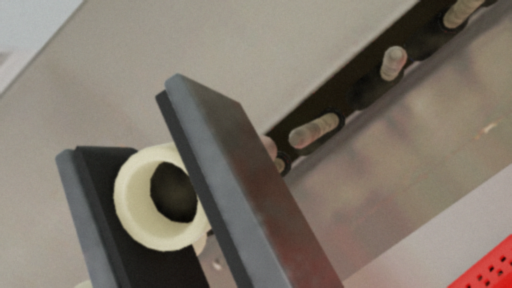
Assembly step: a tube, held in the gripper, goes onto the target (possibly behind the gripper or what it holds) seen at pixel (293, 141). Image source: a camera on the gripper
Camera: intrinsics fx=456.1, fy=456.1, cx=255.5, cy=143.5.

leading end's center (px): x=261, y=150
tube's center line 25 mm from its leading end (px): x=243, y=159
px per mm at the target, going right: 2.4
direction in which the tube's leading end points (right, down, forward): [0.25, -0.10, 0.96]

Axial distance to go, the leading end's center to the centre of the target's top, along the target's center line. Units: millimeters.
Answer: Unclear from nearly end-on: about 0 to 17 mm. A side view would help.
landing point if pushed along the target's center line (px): x=269, y=147

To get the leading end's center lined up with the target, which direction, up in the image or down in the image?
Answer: up

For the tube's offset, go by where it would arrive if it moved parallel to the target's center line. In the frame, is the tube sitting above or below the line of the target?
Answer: Below

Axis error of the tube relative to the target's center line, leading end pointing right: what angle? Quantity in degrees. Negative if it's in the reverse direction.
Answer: -0.8

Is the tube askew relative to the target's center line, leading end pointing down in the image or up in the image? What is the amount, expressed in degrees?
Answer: 0.4° down

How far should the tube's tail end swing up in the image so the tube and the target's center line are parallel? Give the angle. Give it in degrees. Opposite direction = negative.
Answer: -0.4
